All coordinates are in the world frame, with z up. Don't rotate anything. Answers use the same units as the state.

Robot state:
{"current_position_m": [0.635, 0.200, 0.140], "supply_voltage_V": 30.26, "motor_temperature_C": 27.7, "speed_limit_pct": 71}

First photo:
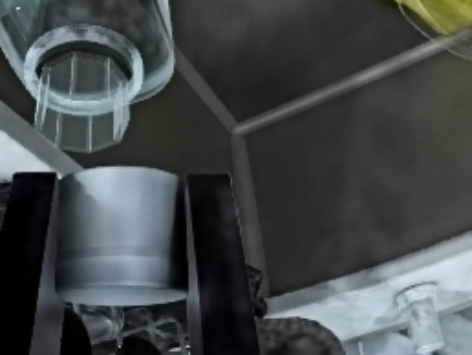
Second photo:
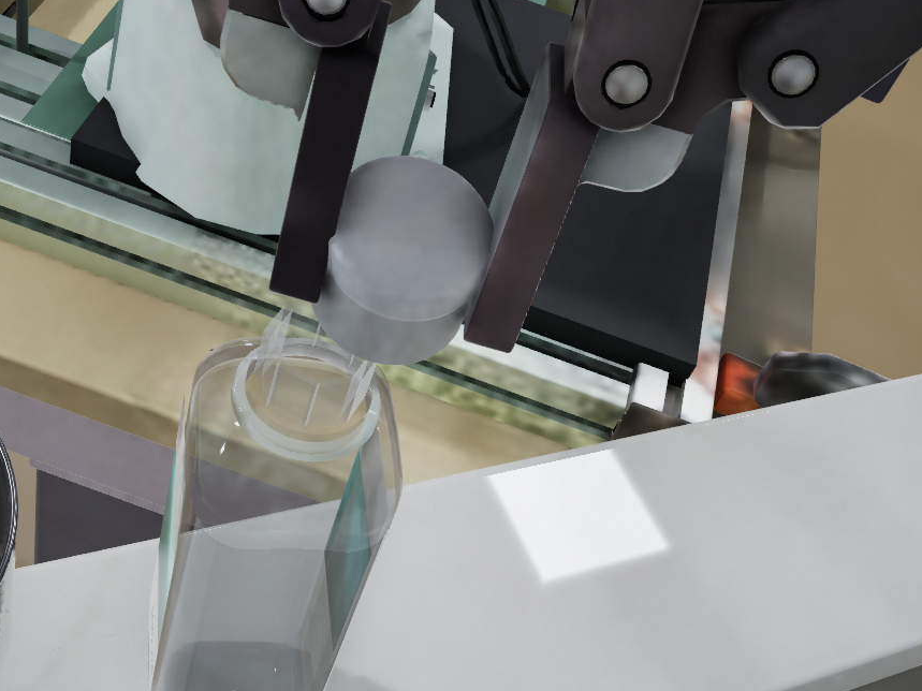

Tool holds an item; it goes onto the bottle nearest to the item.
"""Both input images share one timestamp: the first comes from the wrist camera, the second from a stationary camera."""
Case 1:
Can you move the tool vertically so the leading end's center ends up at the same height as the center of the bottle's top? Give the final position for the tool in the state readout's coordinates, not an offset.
[0.635, 0.200, 0.126]
